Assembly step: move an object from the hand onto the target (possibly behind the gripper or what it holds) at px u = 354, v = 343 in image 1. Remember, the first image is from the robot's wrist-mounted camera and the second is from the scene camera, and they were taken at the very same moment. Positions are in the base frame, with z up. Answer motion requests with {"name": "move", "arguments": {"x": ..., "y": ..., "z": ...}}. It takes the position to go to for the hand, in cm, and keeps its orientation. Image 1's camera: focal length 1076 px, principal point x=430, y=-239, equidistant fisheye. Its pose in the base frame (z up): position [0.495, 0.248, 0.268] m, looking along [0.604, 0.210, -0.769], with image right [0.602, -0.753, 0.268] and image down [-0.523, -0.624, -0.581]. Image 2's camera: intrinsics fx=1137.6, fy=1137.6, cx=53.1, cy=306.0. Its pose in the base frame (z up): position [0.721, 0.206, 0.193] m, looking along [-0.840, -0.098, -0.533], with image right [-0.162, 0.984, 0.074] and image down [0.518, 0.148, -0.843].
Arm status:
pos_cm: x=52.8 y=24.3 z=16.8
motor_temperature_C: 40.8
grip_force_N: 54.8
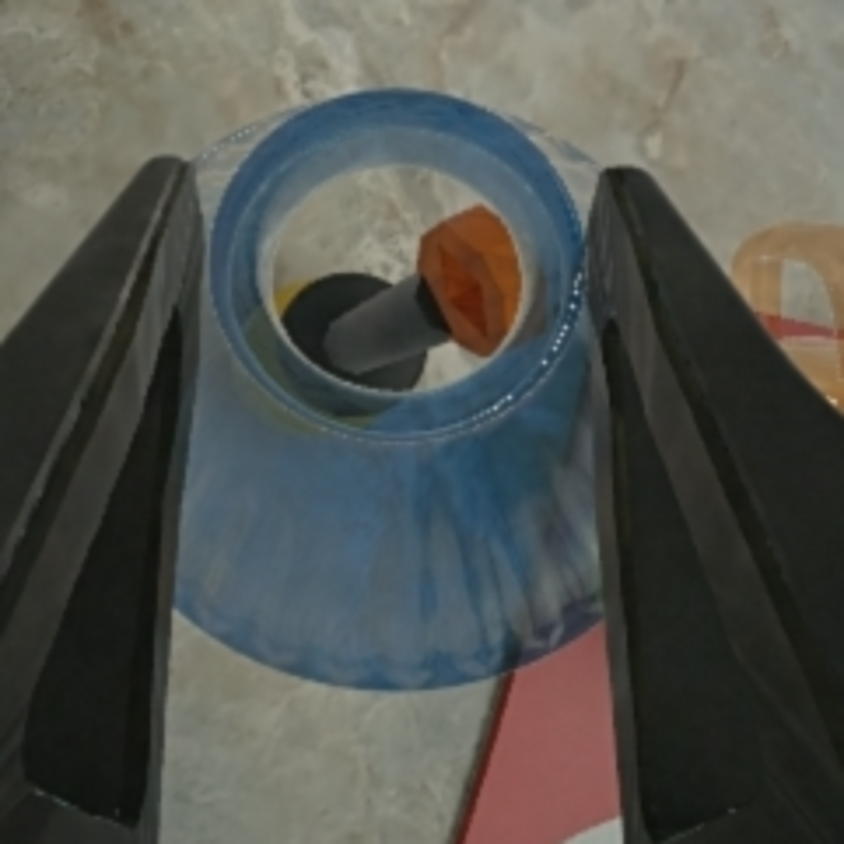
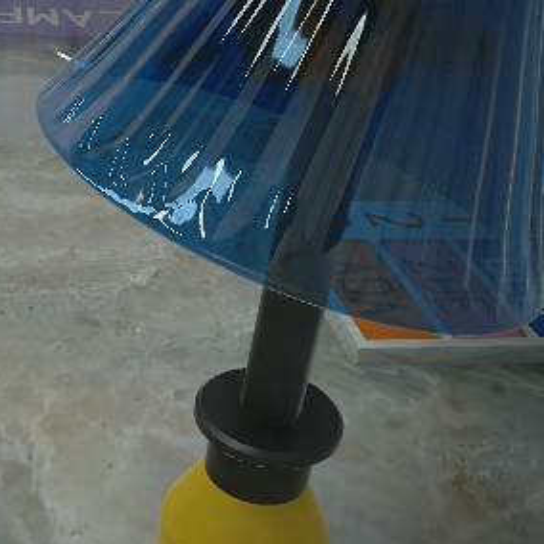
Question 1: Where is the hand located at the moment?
x=52.8 y=24.3 z=16.8
